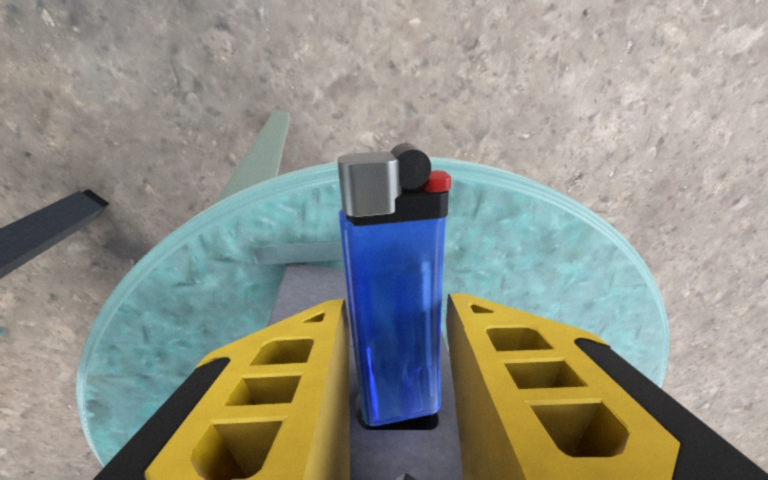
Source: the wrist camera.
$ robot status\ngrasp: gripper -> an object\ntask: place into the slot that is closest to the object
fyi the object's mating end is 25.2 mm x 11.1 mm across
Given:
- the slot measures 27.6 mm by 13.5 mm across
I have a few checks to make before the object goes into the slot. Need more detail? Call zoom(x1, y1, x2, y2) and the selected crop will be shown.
zoom(230, 40, 670, 480)
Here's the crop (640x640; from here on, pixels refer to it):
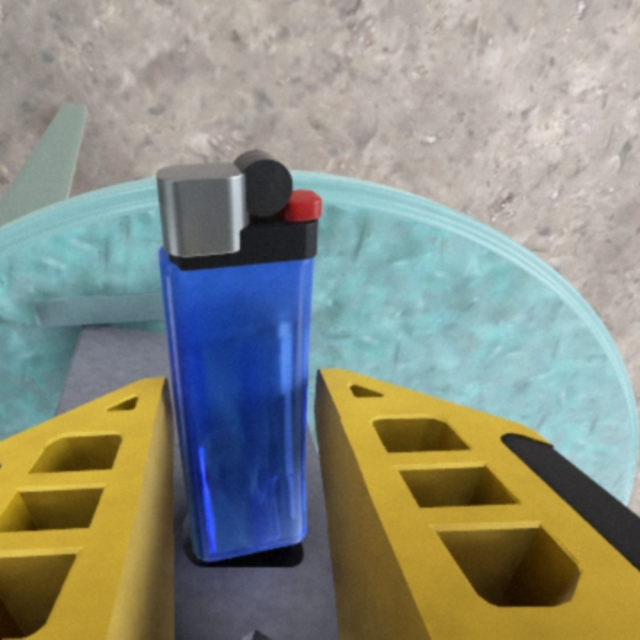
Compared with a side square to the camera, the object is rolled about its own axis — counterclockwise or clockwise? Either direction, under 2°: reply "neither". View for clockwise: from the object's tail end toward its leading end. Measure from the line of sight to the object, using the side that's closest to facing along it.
Counterclockwise
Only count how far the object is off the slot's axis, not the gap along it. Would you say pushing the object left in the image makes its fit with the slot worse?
No
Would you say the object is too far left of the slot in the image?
No
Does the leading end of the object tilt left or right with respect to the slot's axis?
Right
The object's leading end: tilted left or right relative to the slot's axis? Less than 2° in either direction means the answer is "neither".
Right
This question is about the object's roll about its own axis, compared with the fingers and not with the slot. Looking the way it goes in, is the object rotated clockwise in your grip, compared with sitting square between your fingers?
No
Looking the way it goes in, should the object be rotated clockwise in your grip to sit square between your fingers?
Yes
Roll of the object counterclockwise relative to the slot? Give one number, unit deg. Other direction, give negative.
3
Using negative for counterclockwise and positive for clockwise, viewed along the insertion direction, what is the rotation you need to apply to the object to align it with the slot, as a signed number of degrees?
+3°
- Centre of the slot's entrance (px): (243, 540)
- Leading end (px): (248, 533)
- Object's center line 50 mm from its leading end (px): (242, 336)
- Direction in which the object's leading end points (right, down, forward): [0.04, 0.90, 0.44]
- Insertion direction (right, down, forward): [-0.17, 0.88, 0.44]
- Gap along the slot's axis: 5.0 mm
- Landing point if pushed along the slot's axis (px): (244, 548)
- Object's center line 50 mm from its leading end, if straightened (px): (304, 341)
